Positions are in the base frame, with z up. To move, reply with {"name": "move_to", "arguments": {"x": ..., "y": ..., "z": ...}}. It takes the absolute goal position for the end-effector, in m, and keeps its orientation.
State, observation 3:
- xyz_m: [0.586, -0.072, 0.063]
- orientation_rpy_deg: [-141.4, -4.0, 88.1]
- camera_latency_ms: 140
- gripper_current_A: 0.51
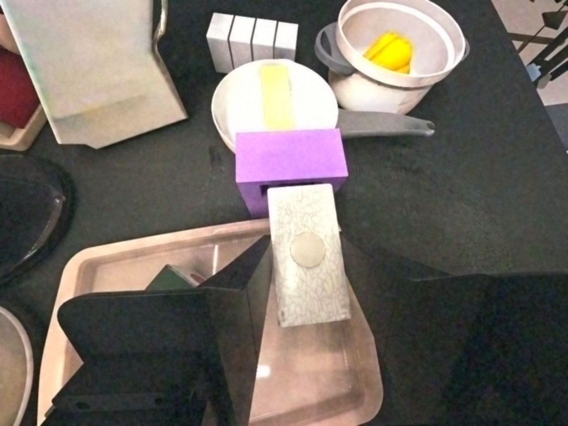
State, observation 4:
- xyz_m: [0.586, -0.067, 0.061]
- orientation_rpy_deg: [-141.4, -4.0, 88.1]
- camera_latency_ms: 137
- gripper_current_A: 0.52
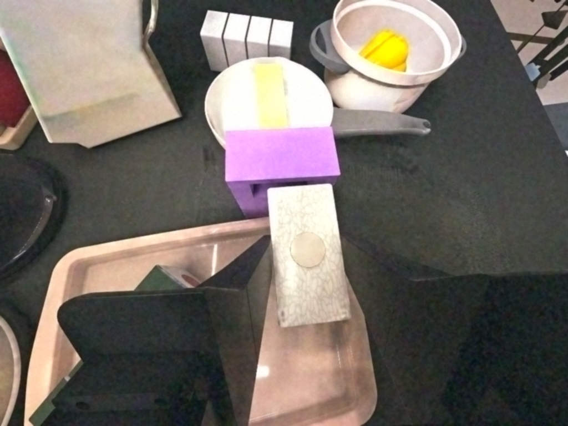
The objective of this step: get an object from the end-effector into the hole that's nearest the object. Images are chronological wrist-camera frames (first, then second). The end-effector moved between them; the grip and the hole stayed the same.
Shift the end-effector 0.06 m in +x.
{"name": "move_to", "arguments": {"x": 0.646, "y": -0.067, "z": 0.061}}
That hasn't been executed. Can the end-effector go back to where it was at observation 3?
{"name": "move_to", "arguments": {"x": 0.586, "y": -0.072, "z": 0.063}}
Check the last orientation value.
[-141.4, -4.0, 88.1]
